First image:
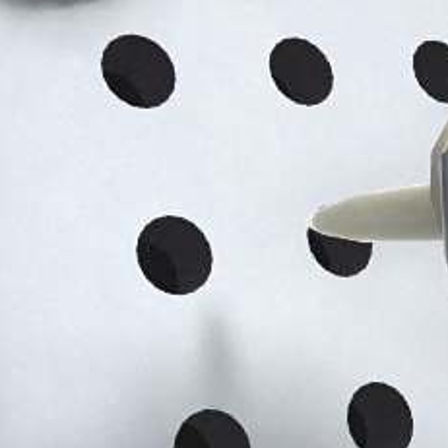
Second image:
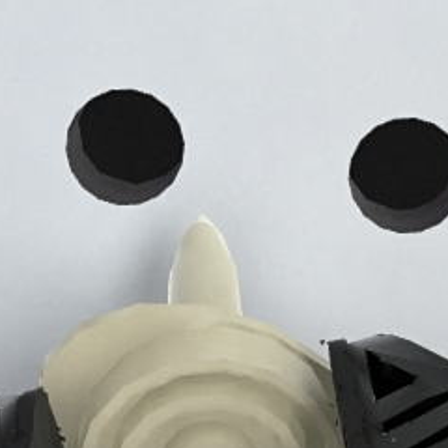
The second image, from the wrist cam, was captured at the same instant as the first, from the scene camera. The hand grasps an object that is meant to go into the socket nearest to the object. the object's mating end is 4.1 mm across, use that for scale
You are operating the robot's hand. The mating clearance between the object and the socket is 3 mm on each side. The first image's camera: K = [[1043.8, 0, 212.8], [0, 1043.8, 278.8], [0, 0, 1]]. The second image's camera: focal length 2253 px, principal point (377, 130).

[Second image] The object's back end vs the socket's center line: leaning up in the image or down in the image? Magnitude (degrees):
15° down
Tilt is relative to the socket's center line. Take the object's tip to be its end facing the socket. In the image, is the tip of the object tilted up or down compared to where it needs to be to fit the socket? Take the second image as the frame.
up
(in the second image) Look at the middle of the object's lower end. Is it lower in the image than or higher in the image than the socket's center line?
lower
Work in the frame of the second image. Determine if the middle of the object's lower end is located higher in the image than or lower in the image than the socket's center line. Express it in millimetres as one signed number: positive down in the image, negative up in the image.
2.6
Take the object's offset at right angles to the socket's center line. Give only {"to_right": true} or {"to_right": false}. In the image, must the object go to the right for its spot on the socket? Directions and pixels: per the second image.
{"to_right": false}
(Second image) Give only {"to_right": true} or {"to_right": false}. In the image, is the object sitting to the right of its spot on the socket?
{"to_right": true}
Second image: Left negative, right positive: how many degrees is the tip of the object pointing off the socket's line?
-3°
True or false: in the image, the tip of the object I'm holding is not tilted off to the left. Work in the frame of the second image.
False
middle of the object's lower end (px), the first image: (299, 222)
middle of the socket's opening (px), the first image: (175, 254)
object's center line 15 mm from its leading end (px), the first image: (390, 215)
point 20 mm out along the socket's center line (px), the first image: (248, 203)
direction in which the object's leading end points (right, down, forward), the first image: [-0.53, 0.00, 0.85]
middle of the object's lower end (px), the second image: (201, 213)
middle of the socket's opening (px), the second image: (125, 147)
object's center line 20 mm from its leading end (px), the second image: (205, 336)
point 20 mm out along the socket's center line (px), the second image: (105, 187)
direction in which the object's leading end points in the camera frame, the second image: [-0.09, -0.40, 0.91]
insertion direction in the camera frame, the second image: [-0.03, -0.15, 0.99]
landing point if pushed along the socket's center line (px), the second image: (210, 176)
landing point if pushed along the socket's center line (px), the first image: (231, 263)
